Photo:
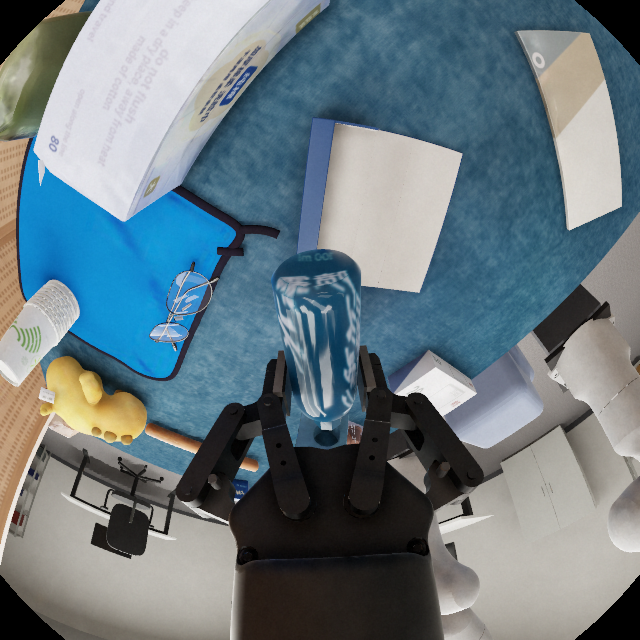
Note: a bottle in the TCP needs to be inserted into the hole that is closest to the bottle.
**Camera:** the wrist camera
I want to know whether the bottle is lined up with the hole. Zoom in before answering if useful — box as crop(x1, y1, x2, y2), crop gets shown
crop(270, 350, 390, 470)
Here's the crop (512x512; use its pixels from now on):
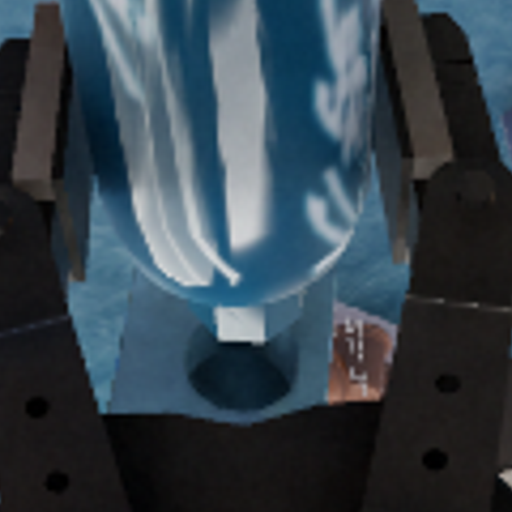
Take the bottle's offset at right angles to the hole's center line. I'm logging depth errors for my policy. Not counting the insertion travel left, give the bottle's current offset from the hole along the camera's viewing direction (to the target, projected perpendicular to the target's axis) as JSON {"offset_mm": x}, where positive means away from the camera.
{"offset_mm": 3}
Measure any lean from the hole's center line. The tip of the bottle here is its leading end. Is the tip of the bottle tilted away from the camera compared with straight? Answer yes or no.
yes
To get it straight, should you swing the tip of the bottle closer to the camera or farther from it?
closer
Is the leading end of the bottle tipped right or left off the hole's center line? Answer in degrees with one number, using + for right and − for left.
6
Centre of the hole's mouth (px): (242, 359)
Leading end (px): (247, 293)
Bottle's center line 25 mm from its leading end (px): (241, 217)
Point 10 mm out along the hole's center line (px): (246, 334)
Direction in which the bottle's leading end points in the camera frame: [0.06, 0.77, 0.63]
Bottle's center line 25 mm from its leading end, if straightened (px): (258, 214)
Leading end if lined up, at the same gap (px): (250, 309)
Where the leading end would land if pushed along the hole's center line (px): (240, 343)
